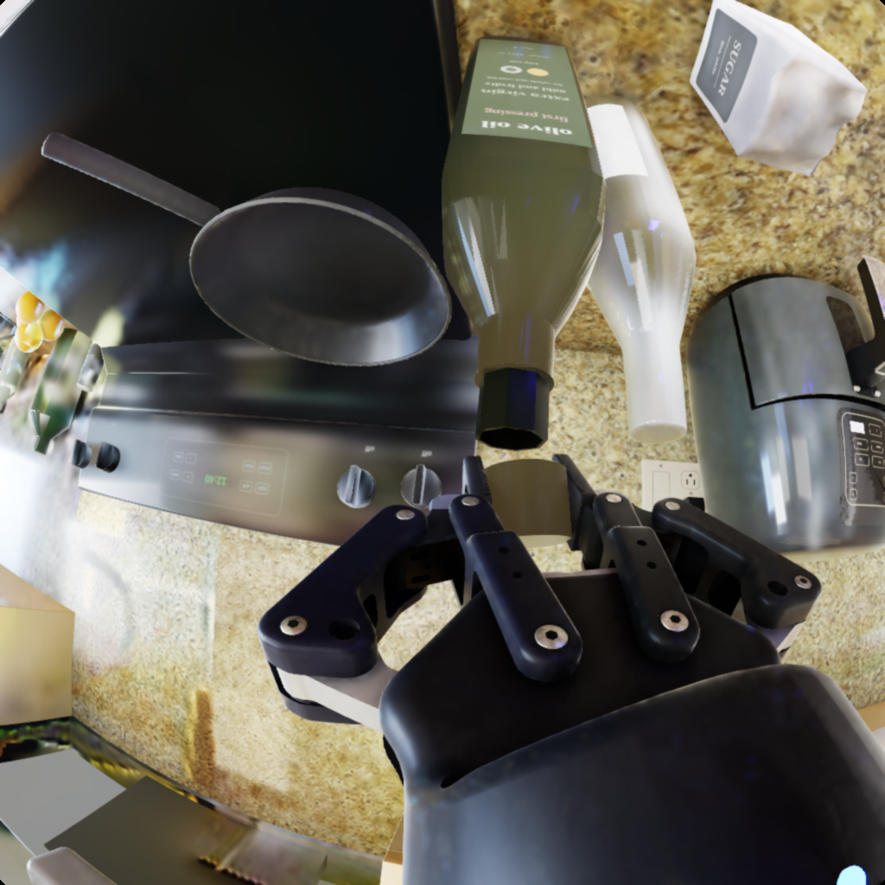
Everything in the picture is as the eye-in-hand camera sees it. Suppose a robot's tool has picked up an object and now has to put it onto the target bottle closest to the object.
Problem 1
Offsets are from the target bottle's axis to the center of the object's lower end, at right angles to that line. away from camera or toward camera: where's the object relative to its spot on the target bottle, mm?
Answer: away from camera, 4.8 mm

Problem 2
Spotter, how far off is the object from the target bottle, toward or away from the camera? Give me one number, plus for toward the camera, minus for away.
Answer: -4.8 mm

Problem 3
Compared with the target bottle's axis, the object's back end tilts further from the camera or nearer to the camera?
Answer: nearer

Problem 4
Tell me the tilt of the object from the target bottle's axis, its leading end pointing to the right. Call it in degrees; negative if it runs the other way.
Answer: -8
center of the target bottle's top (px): [510, 439]
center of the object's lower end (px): [522, 472]
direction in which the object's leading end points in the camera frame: [-0.01, -0.93, 0.37]
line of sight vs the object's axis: 73°
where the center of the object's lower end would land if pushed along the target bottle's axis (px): [524, 444]
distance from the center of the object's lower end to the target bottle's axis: 7.0 mm
